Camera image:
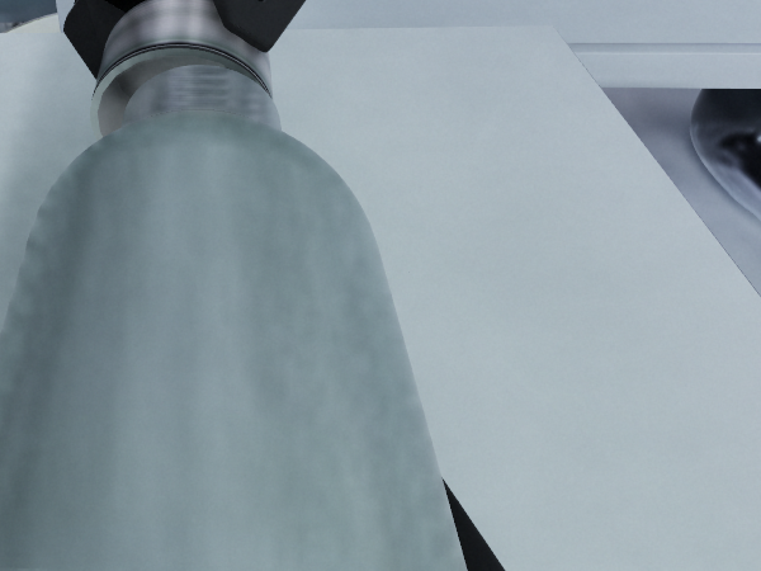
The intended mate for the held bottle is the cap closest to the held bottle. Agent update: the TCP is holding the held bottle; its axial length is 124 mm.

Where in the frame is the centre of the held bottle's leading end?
[200, 131]
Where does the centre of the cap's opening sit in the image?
[180, 123]
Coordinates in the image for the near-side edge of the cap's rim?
[184, 54]
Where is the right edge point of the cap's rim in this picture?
[266, 129]
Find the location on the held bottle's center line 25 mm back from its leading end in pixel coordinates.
[199, 196]
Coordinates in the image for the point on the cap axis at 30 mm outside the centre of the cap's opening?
[174, 204]
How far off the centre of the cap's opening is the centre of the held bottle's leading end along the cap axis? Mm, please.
6.9 mm
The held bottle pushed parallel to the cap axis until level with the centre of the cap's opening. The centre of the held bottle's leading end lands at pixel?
[201, 114]
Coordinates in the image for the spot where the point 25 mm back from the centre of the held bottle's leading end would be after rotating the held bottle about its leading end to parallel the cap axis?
[196, 202]
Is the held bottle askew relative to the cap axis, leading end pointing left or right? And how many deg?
1.1 degrees left
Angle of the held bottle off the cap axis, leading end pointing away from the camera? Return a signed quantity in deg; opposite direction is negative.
4.2
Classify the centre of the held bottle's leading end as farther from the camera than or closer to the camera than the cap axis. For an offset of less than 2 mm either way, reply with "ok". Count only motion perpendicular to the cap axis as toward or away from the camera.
Closer
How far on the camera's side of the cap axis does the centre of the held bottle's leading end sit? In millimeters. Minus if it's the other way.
3.8
